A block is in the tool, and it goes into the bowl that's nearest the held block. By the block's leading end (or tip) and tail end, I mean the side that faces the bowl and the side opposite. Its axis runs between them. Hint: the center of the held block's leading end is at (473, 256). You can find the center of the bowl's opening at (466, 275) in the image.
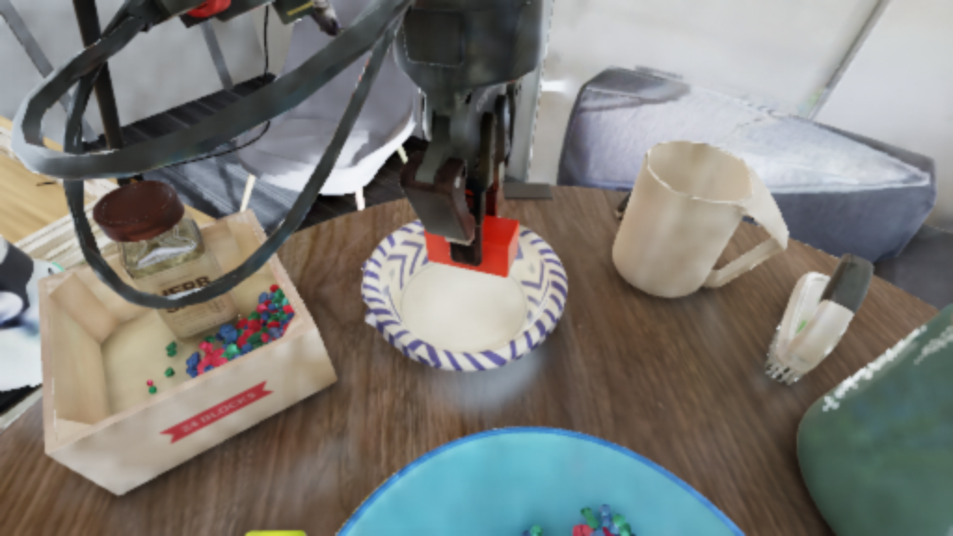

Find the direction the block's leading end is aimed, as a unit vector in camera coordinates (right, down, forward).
[0.02, 0.72, 0.70]
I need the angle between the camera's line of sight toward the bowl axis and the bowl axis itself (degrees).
42
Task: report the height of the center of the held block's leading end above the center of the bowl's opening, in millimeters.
10
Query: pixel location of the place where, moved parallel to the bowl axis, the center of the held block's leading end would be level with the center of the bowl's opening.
(472, 266)
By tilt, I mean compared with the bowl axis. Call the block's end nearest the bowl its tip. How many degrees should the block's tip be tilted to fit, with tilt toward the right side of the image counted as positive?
-3°
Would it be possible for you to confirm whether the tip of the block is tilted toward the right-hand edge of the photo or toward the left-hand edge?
It is tilted toward the right-hand edge.
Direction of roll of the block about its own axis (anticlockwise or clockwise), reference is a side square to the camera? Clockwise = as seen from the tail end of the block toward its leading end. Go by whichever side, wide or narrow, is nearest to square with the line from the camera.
clockwise
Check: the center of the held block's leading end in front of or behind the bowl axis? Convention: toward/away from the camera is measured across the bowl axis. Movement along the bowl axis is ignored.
behind
